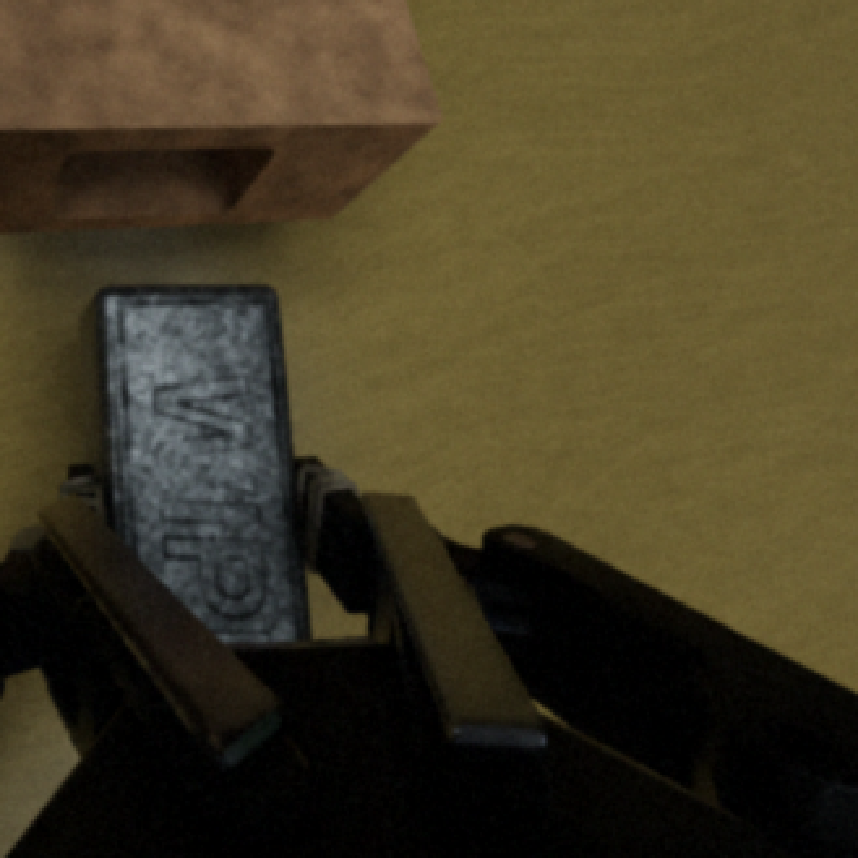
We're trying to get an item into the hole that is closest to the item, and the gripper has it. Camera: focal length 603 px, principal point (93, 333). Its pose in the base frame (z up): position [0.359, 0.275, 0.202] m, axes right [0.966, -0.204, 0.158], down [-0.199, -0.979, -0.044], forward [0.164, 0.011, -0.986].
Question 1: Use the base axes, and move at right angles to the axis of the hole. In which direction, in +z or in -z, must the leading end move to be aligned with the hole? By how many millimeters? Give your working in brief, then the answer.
Move right ≈ 0.5 mm, along [0.95, -0.05, 0.30]
Move away from the camera ≈ -21.0 mm, along [0.28, -0.26, -0.92]
z: 0.5 × 0.3 + -21.0 × -0.92 = 19.5 mm
Answer: +z, 19.5 mm

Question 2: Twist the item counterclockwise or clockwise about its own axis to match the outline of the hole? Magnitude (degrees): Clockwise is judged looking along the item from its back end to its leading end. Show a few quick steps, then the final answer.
Across its leading end, its midline runs from (89, 295) to (252, 294)
Matched to the hole, that would run from (88, 296) to (253, 293)
So it's rolled about 2° clockwise
Answer: Counterclockwise, 2°

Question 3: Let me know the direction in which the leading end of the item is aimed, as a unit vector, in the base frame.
[0.17, 0.98, -0.12]

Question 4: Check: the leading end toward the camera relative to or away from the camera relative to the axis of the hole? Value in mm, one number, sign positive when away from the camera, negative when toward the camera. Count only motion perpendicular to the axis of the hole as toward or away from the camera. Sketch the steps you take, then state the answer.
Leading end at (172, 294), hole at (157, 186)
Gap along the axis ≈ 22.9 mm
Pushed straight in, it lands at (161, 220)
Its miss has a component of 34.5 px away from the camera
Scale that way ≈ 1.64 px/mm
Offset = 34.5 / 1.64 = 21.0 mm
Answer: 21.0

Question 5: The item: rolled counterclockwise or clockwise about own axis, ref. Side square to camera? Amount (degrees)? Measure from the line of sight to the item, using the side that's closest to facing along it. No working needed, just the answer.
Clockwise, 19°

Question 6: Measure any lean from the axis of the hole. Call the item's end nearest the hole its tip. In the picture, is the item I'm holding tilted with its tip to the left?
No

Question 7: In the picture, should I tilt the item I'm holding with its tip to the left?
Yes

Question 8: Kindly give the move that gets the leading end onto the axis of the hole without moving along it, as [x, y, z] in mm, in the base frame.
[-5.4, 5.5, 19.6]

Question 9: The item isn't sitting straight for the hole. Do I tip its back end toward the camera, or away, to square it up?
Toward

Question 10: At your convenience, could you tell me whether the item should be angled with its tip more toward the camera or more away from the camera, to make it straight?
Away

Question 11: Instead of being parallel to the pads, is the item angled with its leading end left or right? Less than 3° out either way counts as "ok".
ok
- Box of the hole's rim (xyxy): [51, 146, 280, 220]
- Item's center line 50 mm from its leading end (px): (186, 476)
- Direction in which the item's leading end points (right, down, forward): [-0.05, -0.99, 0.15]
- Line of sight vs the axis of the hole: 62°
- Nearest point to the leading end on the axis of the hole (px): (170, 268)
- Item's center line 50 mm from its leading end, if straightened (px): (202, 475)
